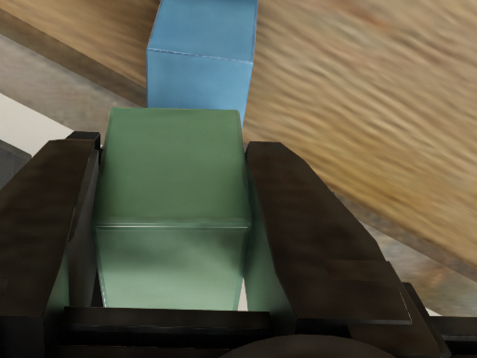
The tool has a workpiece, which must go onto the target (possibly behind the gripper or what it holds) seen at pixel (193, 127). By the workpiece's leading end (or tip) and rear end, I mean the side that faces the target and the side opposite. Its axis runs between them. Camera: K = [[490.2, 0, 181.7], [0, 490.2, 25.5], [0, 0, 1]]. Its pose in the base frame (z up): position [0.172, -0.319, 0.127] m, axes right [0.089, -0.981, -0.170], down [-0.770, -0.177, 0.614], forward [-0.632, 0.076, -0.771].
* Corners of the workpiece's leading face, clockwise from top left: (109,105), (239,107), (223,251), (123,250)
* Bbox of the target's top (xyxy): [144, 46, 255, 191]
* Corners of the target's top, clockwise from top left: (144,46), (255,63), (231,191), (145,176)
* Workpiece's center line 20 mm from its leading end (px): (172,261)
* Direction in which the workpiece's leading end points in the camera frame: [0.01, -0.58, 0.81]
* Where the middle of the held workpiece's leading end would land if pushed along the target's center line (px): (188,121)
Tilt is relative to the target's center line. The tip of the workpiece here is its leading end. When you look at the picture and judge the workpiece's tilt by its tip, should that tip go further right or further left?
The tip should go further right.
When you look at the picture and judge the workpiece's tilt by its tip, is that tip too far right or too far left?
The tip is too far left.
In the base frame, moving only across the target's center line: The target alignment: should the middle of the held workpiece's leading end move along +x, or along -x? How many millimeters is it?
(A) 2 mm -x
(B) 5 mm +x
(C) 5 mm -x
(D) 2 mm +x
A
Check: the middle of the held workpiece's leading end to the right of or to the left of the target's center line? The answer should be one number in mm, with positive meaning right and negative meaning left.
-2
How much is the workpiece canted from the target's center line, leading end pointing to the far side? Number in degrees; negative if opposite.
4
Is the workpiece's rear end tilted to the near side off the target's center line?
Yes
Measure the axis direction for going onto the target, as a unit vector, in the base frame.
[0.00, 0.00, -1.00]
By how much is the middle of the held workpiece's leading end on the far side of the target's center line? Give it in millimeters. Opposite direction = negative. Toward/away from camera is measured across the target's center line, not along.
-2
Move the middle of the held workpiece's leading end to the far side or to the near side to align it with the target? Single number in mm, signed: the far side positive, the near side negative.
2
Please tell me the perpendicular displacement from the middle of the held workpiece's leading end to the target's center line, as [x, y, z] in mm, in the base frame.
[-2.2, -1.9, 0.0]
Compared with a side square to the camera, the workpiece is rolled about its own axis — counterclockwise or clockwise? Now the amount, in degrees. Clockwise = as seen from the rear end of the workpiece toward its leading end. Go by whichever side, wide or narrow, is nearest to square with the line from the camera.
0 degrees
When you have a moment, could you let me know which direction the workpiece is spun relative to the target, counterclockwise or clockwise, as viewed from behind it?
Counterclockwise
